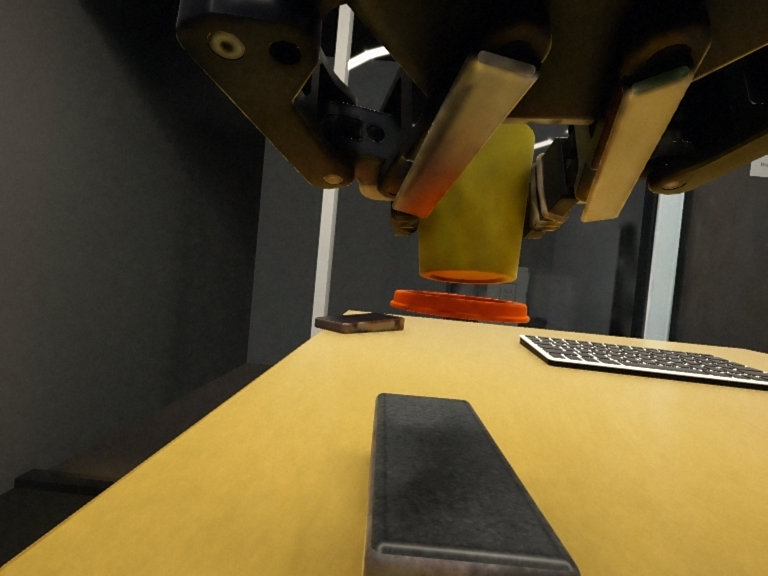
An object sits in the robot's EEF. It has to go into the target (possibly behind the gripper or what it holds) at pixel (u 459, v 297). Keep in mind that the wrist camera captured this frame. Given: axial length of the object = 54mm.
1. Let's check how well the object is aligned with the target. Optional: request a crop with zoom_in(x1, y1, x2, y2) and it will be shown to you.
zoom_in(350, 140, 570, 360)
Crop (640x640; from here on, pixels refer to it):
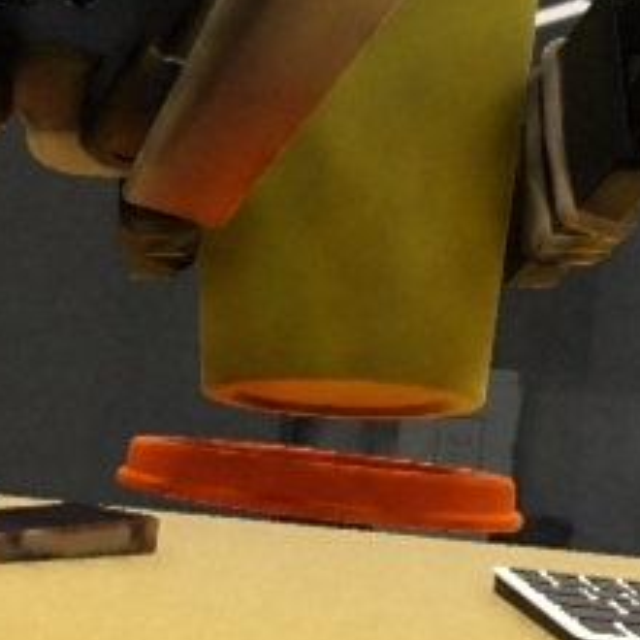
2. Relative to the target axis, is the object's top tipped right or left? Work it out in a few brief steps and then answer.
Lower end at (339, 401)
30 mm back along its center line: (351, 179)
If it were straight, that would be at (362, 172)
The difference has a component of 10.1 px left
At about 7.73 px/mm, that's 10.1 / 7.73 = 1.3 mm
Its top leans asin(1.3 / 30) = 2° that way, so its lower end points right
Answer: Left
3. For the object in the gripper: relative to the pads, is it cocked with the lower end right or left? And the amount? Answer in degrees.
Left, 3 degrees
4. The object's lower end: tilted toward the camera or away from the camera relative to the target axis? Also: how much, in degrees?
Toward, 8 degrees
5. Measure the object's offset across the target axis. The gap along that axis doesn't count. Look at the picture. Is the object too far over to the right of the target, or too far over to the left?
right
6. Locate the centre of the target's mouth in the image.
(318, 457)
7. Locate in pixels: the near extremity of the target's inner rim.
(316, 463)
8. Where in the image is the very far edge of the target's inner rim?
(319, 452)
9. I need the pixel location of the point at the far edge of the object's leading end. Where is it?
(337, 419)
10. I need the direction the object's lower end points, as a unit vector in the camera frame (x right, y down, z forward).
[-0.08, 0.99, -0.11]
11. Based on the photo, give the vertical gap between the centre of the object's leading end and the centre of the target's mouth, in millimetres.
7.5 mm
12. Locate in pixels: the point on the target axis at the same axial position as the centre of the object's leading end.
(324, 400)
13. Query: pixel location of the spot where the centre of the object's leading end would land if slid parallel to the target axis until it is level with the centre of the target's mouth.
(333, 459)
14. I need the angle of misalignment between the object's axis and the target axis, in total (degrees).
8 degrees
